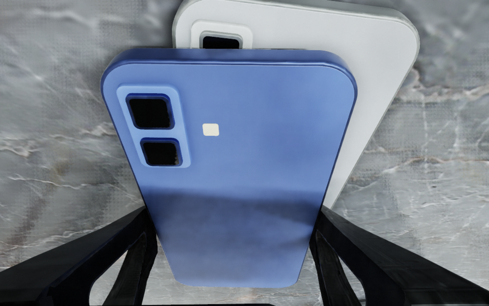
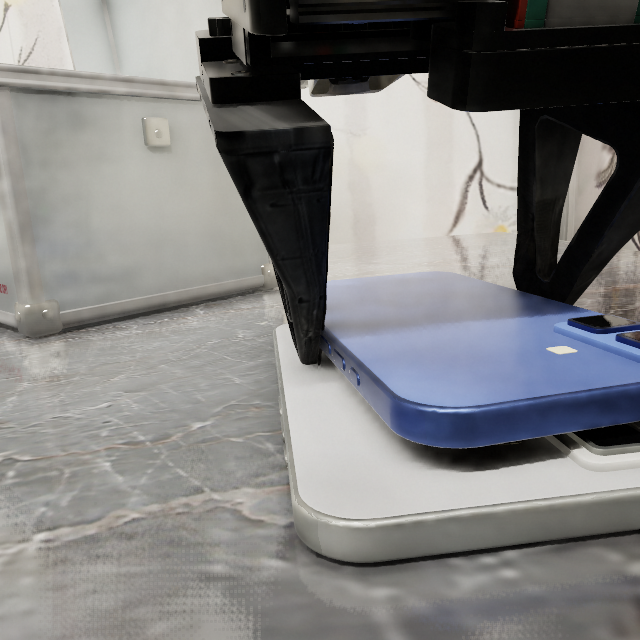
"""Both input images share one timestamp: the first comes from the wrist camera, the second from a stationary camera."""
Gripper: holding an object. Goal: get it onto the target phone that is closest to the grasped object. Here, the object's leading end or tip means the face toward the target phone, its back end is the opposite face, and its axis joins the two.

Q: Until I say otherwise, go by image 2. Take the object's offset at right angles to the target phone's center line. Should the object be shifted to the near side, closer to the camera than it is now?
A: Yes
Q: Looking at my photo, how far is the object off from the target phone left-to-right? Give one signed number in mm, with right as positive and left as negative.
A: +8.4 mm
